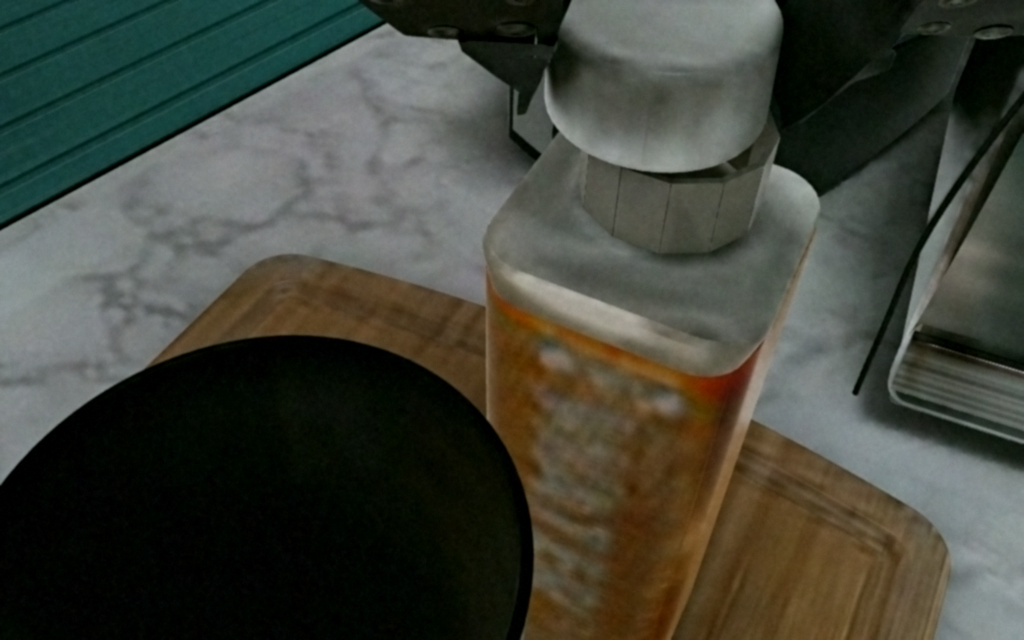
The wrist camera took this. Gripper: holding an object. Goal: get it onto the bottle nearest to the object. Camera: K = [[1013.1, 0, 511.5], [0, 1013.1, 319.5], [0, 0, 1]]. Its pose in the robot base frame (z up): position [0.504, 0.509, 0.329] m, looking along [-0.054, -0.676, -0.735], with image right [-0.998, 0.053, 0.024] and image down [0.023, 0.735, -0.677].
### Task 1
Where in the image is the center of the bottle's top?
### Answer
(681, 122)
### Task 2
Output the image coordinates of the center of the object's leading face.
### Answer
(654, 105)
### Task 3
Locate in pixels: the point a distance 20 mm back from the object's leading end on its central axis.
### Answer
(668, 10)
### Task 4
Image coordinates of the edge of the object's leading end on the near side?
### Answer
(641, 174)
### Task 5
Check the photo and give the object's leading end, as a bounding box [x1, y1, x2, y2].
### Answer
[544, 43, 765, 176]
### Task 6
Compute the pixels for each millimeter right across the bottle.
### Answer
5.3
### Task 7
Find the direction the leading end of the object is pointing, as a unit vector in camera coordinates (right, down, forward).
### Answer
[-0.02, 0.67, 0.74]
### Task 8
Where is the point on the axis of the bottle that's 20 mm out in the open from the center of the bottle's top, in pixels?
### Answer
(697, 29)
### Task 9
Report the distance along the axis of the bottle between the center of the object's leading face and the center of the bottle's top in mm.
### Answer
1.9 mm
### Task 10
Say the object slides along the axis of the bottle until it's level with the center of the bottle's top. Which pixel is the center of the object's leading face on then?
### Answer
(653, 113)
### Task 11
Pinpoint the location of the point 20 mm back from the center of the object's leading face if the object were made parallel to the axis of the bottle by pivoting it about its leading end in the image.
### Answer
(668, 10)
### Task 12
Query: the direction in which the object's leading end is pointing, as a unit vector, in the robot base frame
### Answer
[-0.01, 0.00, -1.00]
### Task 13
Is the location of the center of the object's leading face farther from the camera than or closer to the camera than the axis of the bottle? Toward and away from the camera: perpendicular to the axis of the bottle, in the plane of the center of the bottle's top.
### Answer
farther
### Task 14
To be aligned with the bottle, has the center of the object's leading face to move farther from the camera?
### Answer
no
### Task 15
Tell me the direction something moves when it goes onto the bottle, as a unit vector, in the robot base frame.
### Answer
[0.00, 0.00, -1.00]
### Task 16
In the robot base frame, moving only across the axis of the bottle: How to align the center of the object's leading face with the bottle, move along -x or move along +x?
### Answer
-x
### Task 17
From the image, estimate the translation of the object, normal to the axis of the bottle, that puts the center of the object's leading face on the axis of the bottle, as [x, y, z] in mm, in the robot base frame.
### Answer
[-4.9, 3.1, 0.0]
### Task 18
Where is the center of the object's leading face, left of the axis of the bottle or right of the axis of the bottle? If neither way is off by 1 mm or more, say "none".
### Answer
left
